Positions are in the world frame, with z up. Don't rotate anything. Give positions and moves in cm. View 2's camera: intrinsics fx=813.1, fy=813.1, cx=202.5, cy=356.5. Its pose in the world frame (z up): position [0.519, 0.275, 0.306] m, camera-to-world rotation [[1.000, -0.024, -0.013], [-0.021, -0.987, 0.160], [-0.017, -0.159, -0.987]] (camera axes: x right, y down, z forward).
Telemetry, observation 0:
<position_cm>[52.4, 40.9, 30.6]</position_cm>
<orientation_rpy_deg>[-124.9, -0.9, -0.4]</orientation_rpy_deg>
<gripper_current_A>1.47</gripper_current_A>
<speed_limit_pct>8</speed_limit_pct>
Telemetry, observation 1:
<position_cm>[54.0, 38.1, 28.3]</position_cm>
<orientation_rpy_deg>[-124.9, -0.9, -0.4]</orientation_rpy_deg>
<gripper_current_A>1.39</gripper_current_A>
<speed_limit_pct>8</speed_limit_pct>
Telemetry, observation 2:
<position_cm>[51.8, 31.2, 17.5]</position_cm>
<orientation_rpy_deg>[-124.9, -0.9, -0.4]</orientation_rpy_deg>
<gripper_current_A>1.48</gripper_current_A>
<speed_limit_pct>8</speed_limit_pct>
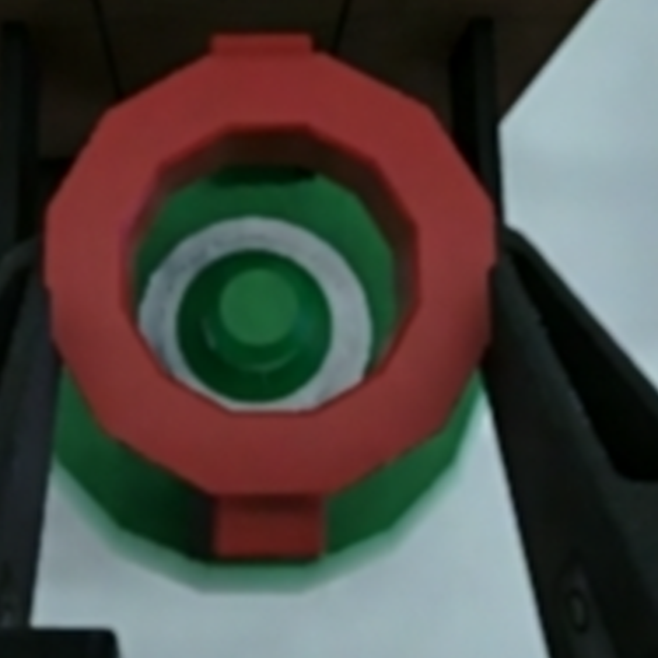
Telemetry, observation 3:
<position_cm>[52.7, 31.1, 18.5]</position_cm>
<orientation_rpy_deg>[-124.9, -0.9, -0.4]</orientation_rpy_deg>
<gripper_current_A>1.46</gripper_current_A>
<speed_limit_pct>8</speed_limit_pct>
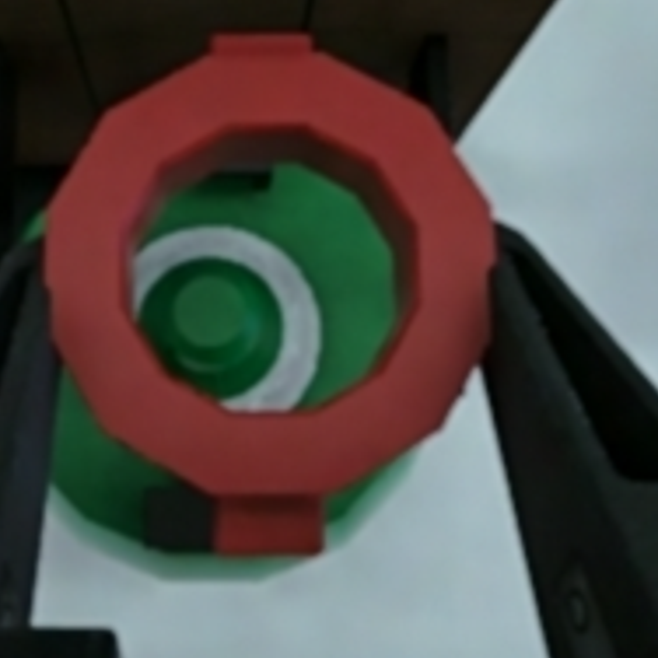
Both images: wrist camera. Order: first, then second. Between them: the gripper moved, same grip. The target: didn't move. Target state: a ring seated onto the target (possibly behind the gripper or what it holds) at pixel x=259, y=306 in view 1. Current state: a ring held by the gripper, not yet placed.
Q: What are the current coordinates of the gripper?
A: [52.7, 31.1, 18.5]
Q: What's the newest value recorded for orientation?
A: [-124.9, -0.9, -0.4]
